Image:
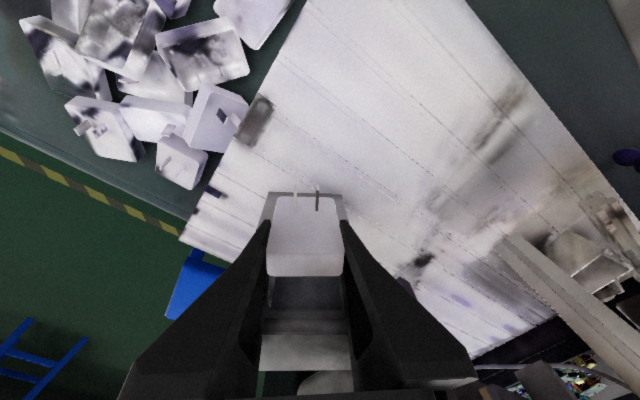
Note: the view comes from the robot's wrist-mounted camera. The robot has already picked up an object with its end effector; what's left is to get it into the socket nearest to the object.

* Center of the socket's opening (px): (308, 267)
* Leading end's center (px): (305, 240)
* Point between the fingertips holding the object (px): (305, 226)
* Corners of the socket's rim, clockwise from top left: (279, 236), (336, 238), (347, 310), (266, 309)
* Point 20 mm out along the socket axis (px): (309, 242)
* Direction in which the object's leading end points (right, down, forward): [-0.06, 0.86, 0.51]
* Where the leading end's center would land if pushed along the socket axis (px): (304, 264)
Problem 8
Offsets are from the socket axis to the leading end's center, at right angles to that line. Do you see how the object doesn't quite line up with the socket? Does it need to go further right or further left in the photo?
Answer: It needs to go further right.
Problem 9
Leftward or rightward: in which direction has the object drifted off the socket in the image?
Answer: Leftward
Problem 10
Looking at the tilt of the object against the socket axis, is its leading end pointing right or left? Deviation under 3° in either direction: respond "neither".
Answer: neither
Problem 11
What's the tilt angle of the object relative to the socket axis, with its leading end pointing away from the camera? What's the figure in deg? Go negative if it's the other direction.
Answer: 0
